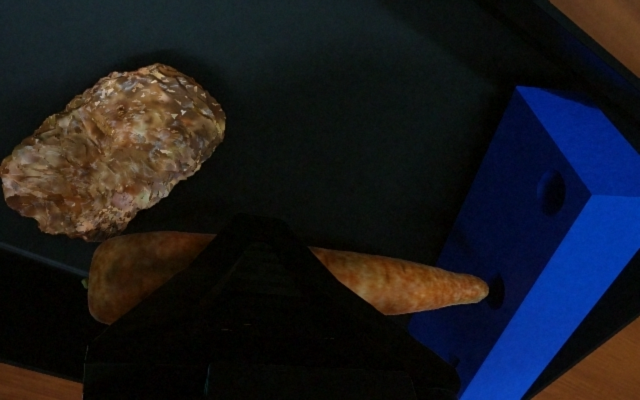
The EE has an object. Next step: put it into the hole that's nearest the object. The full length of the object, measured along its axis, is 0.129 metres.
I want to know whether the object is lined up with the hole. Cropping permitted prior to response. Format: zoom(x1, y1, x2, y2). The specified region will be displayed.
zoom(360, 190, 530, 360)
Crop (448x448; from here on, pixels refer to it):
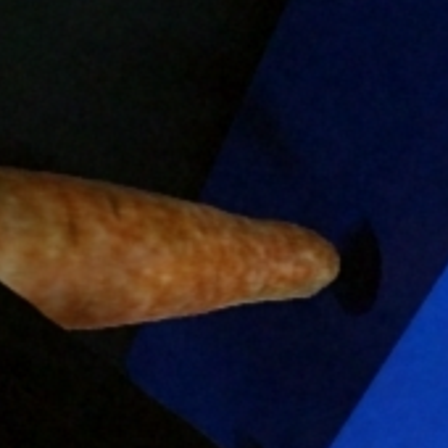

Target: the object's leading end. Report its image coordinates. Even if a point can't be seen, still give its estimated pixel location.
(336, 262)

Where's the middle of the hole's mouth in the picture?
(353, 262)

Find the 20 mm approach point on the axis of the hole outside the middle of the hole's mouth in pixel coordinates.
(207, 260)

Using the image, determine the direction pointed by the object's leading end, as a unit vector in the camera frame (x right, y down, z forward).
[0.95, 0.07, 0.29]

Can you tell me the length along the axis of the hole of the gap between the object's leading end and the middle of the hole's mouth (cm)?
0.14

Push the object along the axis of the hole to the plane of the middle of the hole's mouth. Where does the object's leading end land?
(347, 262)

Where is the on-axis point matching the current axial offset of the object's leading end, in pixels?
(343, 262)

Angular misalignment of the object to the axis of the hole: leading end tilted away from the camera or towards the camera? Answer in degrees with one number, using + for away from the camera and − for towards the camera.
6

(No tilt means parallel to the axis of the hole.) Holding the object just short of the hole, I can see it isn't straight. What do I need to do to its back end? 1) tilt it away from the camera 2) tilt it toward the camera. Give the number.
1

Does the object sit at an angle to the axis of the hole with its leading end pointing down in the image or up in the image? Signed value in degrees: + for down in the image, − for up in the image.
0

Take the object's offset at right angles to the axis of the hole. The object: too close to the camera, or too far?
Too far

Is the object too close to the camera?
No.

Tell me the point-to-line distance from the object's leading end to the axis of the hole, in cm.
0.17
